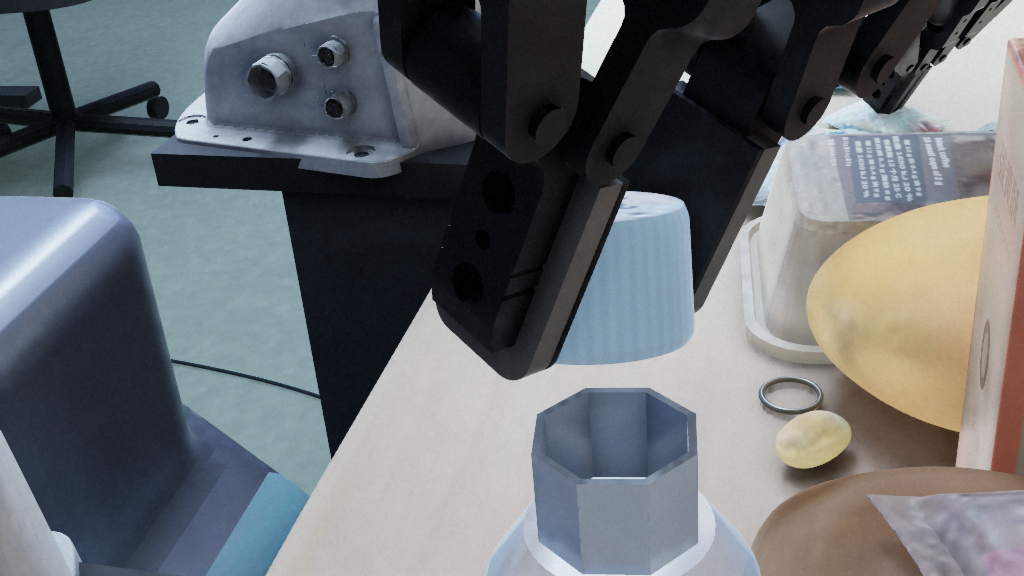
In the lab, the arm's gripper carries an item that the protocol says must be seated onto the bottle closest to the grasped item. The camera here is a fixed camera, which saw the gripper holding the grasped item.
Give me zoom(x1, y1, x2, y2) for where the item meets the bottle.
zoom(440, 190, 760, 510)
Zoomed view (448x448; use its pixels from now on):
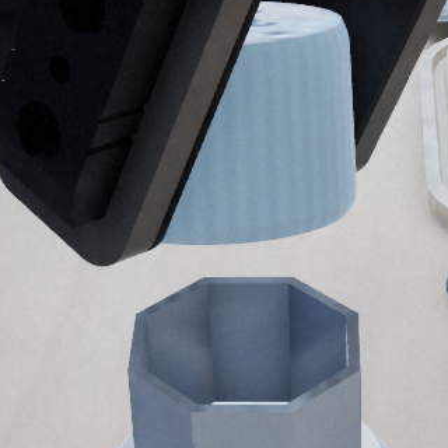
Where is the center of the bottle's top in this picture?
[244, 340]
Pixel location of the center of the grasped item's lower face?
[213, 205]
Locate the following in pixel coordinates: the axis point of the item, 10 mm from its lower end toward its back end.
[211, 123]
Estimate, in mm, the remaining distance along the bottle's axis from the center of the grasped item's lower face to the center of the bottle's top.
11.2 mm
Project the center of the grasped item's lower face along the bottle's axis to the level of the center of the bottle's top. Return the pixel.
[217, 282]
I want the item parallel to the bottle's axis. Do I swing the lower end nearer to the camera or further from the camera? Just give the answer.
Further
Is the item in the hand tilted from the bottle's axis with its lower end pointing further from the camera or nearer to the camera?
Nearer
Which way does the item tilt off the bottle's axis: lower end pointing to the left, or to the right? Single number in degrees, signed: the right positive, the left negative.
-1
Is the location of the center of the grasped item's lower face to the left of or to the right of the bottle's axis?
Left
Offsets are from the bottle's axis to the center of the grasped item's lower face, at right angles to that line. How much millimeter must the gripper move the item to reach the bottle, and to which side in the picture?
2.8 mm to the right
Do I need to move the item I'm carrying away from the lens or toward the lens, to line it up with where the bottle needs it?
I need to move it toward the lens.
